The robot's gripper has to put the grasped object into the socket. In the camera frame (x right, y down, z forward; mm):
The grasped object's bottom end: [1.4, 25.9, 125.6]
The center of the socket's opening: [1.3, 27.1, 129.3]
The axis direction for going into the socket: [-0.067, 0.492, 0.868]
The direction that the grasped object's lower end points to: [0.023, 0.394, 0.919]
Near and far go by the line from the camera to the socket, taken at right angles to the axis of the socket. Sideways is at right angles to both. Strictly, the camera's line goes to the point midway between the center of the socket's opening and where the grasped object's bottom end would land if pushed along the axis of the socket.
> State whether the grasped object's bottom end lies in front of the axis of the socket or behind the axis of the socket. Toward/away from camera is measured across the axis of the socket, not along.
in front

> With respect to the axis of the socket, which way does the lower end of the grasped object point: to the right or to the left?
right

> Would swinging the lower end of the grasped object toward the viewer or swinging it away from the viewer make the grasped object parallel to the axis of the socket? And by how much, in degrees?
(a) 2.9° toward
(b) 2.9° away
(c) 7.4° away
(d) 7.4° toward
d
